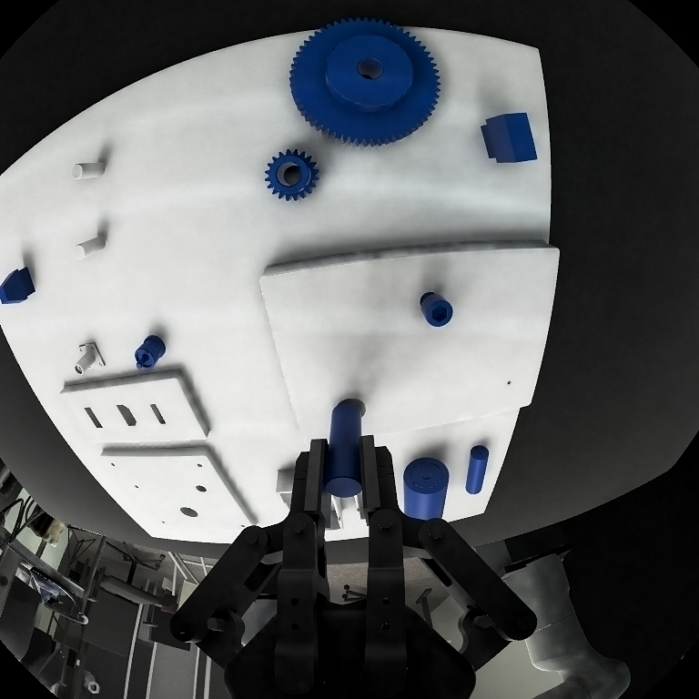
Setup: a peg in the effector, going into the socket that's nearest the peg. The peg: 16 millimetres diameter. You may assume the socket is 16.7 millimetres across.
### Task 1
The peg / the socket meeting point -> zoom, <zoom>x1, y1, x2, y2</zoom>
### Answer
<zoom>250, 370, 410, 530</zoom>
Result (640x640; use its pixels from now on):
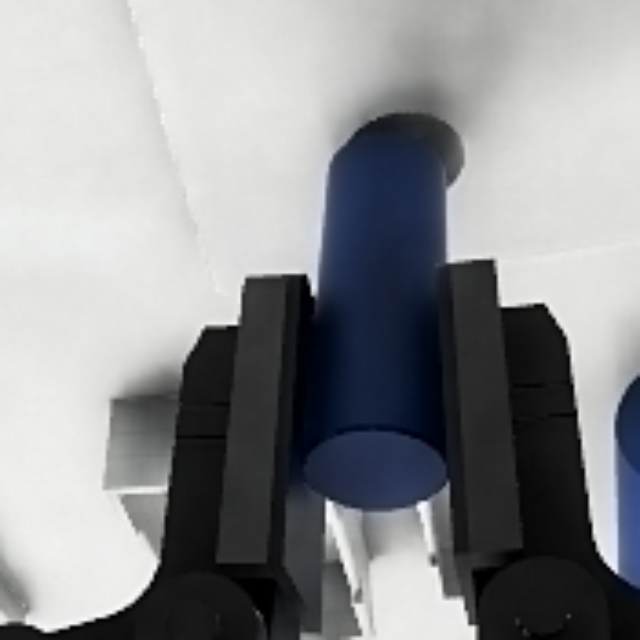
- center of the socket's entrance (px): (404, 160)
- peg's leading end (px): (386, 176)
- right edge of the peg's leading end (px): (446, 172)
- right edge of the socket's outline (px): (465, 153)
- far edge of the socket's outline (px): (408, 204)
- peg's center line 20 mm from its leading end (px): (382, 281)
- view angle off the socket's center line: 41 degrees
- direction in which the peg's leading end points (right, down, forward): [0.02, -0.48, 0.87]
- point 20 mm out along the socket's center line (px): (416, 264)
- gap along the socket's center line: 3.9 mm
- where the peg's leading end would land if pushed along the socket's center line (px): (385, 157)

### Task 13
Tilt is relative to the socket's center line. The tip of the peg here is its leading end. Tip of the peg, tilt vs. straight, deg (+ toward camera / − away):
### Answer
-2°

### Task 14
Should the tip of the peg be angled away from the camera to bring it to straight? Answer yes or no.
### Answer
no

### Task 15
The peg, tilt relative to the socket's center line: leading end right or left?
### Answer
right

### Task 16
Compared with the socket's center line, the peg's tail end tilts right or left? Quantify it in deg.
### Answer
5 degrees left

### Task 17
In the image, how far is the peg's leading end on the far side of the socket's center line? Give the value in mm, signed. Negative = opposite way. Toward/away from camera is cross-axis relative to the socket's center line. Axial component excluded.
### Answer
-0.9
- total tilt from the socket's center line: 5 degrees
